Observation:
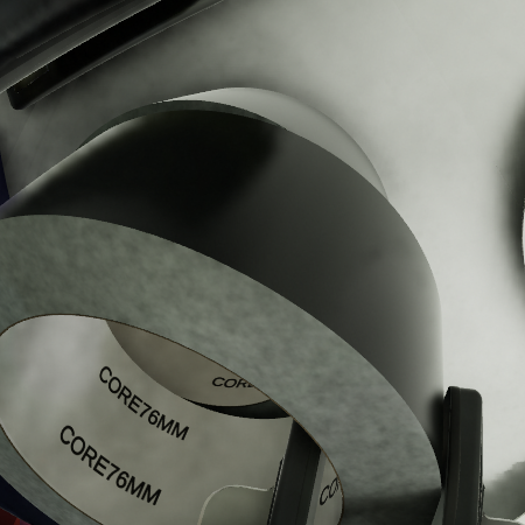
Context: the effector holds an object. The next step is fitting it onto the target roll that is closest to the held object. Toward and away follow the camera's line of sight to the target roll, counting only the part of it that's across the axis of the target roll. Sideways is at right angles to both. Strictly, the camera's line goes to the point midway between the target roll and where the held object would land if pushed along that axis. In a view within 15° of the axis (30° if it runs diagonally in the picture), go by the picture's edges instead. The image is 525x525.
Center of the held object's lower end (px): (223,318)
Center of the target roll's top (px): (198,294)
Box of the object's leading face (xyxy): [42, 109, 440, 455]
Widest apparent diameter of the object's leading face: 420 px
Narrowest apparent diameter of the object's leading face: 319 px
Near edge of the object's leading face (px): (353,166)
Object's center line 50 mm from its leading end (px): (151,466)
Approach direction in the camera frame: [0.05, -0.23, 0.97]
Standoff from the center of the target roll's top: 10.8 mm
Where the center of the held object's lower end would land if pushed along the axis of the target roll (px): (234,301)
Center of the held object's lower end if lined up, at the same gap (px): (184,310)
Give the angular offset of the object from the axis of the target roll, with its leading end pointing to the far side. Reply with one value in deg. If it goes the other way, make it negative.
-10
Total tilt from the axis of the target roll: 11 degrees
